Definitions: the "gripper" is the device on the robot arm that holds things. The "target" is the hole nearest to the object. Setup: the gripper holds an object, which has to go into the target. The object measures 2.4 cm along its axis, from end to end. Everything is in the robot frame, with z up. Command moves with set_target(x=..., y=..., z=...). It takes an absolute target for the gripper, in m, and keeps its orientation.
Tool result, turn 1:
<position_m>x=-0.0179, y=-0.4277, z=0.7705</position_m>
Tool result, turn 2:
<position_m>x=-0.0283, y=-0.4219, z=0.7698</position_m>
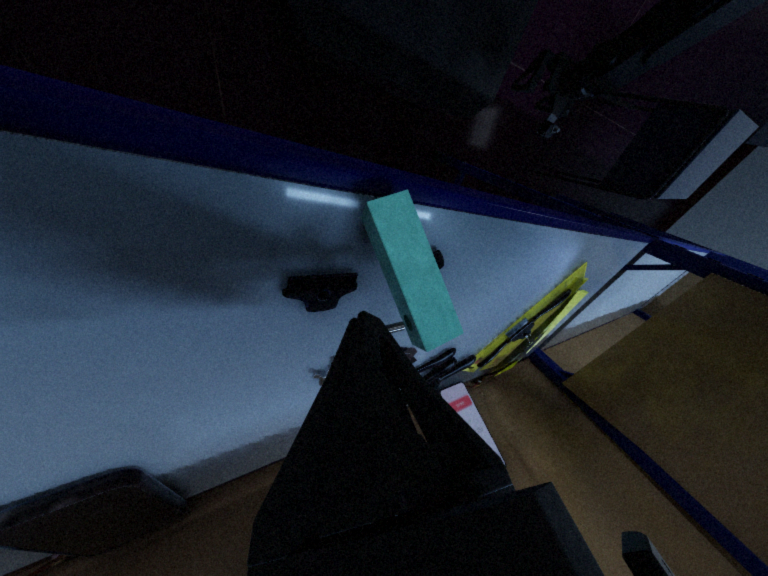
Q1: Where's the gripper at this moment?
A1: x=-0.0283, y=-0.4219, z=0.7698

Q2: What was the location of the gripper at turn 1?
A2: x=-0.0179, y=-0.4277, z=0.7705

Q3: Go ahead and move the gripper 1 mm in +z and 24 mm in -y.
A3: set_target(x=-0.0283, y=-0.4459, z=0.7708)
